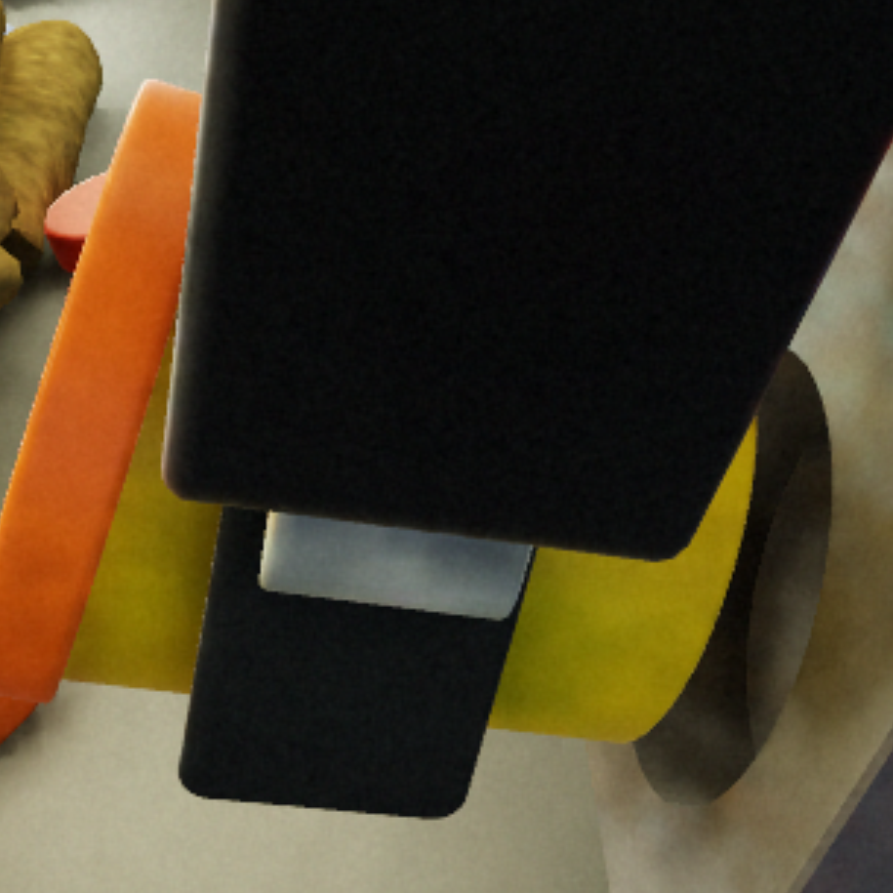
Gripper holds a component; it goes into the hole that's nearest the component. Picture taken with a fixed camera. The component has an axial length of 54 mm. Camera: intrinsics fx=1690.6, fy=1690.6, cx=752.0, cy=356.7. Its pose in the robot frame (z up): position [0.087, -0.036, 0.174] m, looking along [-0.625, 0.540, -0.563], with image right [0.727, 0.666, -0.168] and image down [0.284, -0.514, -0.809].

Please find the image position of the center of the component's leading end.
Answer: (669, 540)
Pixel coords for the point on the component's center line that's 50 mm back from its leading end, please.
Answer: (109, 394)
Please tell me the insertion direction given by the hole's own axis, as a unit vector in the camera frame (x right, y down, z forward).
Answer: [0.89, 0.23, 0.39]
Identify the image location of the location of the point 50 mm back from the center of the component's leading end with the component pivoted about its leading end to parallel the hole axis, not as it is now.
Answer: (101, 425)
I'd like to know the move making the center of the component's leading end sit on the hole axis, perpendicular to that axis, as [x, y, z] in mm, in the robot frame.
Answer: [1.5, -1.6, -0.7]
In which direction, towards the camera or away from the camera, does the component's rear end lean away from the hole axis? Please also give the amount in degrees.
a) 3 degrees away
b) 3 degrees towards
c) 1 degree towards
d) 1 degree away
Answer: a
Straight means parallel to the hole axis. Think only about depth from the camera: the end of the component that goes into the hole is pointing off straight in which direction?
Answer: Toward the camera
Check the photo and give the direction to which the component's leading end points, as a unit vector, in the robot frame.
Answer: [0.52, 0.64, -0.56]
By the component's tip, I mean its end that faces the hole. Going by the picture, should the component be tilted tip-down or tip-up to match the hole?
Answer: tip-up
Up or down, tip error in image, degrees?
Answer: Down 3°
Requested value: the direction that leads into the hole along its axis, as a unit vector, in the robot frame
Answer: [0.47, 0.69, -0.55]
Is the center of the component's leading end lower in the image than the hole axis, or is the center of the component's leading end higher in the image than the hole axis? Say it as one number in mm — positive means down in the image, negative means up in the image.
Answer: -1.9
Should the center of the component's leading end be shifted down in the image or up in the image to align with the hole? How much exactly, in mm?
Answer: down, 1.9 mm
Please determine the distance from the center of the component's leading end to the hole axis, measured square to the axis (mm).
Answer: 2.3 mm
